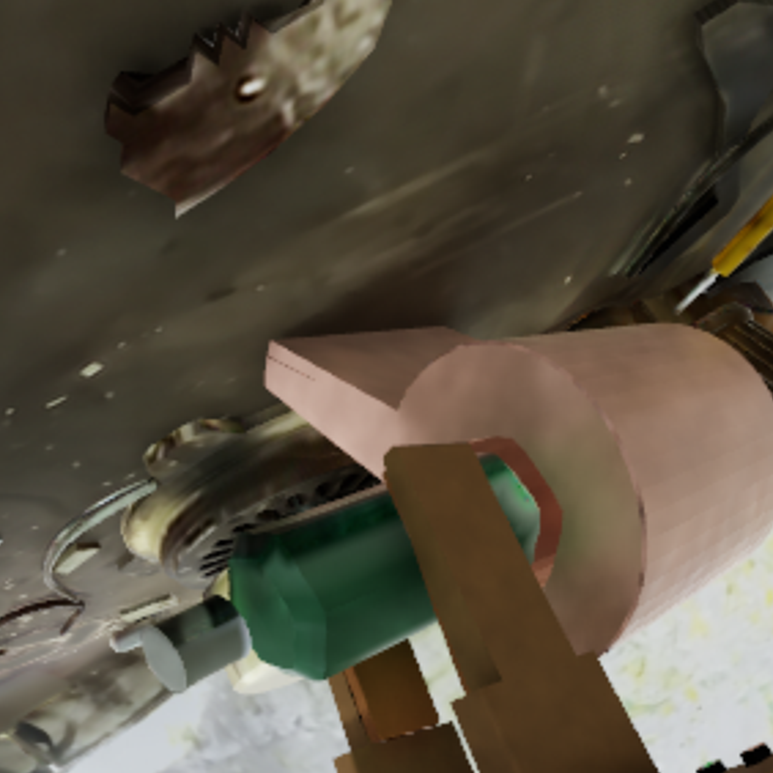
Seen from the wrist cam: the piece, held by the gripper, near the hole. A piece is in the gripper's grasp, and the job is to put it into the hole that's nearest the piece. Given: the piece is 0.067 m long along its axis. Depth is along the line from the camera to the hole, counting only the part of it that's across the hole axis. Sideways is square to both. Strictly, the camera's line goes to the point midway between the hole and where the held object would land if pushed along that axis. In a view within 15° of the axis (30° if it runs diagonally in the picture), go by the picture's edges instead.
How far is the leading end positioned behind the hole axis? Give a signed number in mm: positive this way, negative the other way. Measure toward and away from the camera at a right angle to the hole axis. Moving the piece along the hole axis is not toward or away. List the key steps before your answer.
Leading end at (498, 511), hole at (495, 515)
Gap along the axis ≈ 1.6 mm
Pushed straight in, it lands at (504, 509)
Its miss has a component of 10.3 px toward the viewer
Scale that way ≈ 3.94 px/mm
Offset = 10.3 / 3.94 = 2.6 mm
Final answer: -2.6
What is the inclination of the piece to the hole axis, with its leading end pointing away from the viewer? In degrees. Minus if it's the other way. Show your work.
Leading end at (498, 511)
50 mm back along its center line: (260, 615)
If it were straight, that would be at (250, 588)
The difference has a component of 0.4 px toward the viewer
At about 3.16 px/mm, that's 0.4 / 3.16 = 0.1 mm
Its tail end leans asin(0.1 / 50) = 0° that way
Final answer: 0
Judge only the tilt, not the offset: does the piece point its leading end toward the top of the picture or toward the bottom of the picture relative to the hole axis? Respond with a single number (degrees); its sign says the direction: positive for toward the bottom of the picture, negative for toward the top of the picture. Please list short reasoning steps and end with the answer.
Leading end at (498, 511)
50 mm back along its center line: (260, 615)
If it were straight, that would be at (250, 588)
The difference has a component of 28.3 px toward the bottom of the picture
At about 7.38 px/mm, that's 28.3 / 7.38 = 3.8 mm
Its tail end leans asin(3.8 / 50) = 4° that way, so its leading end points toward the top of the picture
Final answer: -4
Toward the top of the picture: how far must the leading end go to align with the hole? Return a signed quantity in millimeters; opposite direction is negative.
-0.6
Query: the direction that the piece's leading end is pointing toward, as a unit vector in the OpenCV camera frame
[0.60, -0.13, 0.79]
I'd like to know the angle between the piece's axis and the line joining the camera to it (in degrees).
45
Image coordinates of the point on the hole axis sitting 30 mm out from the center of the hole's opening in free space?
(364, 558)
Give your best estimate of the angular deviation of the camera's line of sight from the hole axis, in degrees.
46
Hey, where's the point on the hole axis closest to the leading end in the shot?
(489, 517)
